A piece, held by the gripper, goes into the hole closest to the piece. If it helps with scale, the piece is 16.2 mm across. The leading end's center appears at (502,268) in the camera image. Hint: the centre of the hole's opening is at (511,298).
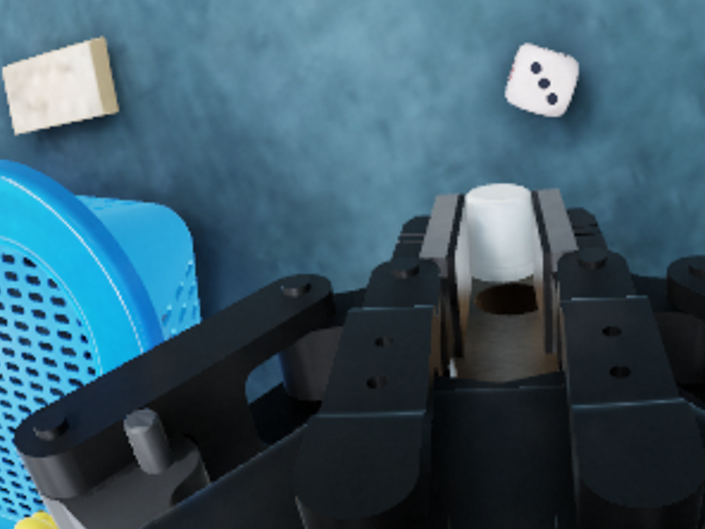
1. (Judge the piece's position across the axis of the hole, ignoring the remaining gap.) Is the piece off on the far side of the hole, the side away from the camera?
No
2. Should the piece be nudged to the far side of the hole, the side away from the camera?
Yes
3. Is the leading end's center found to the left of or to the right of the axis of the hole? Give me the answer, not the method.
Left
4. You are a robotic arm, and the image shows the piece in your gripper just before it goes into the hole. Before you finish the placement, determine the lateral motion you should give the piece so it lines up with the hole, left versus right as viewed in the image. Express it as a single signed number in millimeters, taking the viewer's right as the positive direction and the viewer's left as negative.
+2 mm
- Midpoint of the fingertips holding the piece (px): (500,242)
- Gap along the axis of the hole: 9 mm
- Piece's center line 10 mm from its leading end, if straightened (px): (500,228)
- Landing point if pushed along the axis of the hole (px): (503,303)
